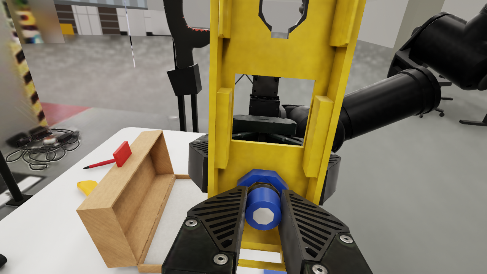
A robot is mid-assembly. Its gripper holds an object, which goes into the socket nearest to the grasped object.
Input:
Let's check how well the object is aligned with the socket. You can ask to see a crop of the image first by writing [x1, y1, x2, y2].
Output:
[210, 140, 310, 240]
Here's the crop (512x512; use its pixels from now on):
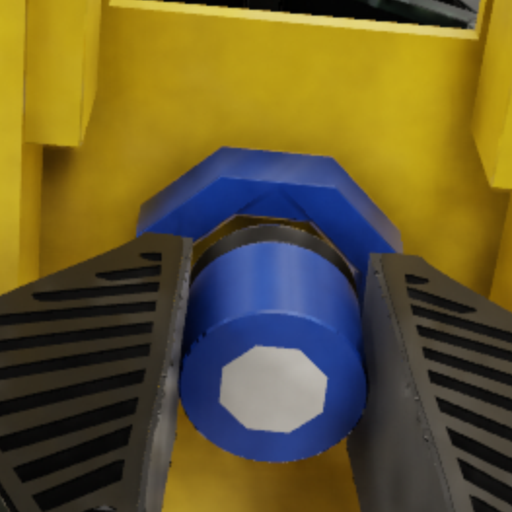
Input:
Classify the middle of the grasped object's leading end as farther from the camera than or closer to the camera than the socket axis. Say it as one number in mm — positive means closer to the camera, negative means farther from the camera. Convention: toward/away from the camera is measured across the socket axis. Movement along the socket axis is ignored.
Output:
4.7
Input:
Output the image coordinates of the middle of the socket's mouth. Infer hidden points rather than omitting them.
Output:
(263, 296)
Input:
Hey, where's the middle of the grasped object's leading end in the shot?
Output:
(270, 287)
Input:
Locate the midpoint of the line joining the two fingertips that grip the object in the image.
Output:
(271, 346)
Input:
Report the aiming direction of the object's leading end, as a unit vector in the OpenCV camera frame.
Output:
[0.06, -0.37, 0.93]
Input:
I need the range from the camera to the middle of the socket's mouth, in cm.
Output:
16.8 cm
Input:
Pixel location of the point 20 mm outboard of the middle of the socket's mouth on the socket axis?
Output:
(264, 398)
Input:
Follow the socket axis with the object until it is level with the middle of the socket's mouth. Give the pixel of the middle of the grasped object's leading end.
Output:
(270, 267)
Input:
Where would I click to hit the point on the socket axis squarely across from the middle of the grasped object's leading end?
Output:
(263, 316)
